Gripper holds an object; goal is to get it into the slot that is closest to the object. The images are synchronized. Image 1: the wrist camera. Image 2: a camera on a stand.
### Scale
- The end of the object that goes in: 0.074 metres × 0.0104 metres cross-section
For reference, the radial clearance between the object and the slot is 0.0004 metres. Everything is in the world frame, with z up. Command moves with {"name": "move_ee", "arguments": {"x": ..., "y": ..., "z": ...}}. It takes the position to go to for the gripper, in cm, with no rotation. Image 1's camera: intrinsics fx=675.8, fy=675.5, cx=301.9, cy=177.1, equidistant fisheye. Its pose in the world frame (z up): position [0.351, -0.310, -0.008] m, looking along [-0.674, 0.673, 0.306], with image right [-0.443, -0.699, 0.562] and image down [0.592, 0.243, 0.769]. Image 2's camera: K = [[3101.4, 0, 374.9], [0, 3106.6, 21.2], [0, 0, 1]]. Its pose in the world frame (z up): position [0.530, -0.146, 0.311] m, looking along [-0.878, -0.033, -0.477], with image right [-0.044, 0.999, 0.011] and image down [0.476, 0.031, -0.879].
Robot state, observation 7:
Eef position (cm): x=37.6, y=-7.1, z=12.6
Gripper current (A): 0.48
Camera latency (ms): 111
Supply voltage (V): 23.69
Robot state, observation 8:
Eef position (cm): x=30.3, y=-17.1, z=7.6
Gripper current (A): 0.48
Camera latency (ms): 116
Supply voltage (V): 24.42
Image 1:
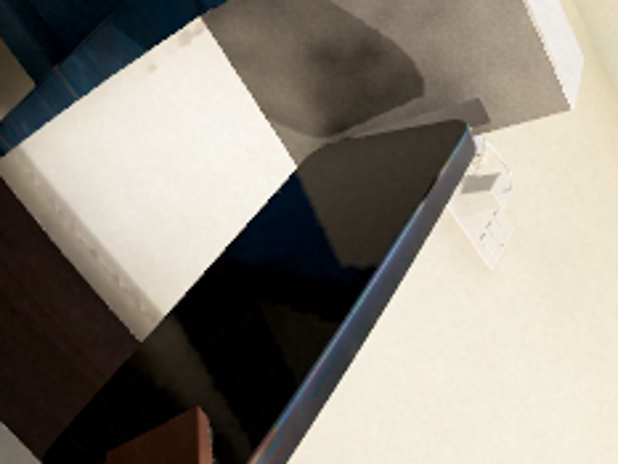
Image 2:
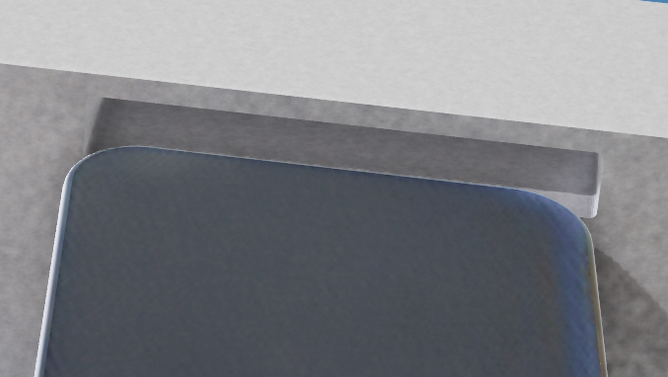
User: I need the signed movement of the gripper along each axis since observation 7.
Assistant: x=-7.3, y=-10.0, z=-5.0
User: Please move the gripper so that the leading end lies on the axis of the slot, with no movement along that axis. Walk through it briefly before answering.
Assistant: Now at x=30.3, y=-17.1, z=7.6
Move by x=0.0, y=0.2, z=0.1
x: 30.3 + 0.0 = 30.3
y: -17.1 + 0.2 = -16.9
z: 7.6 + 0.1 = 7.7
Answer: {"name": "move_ee", "arguments": {"x": 30.3, "y": -16.9, "z": 7.7}}
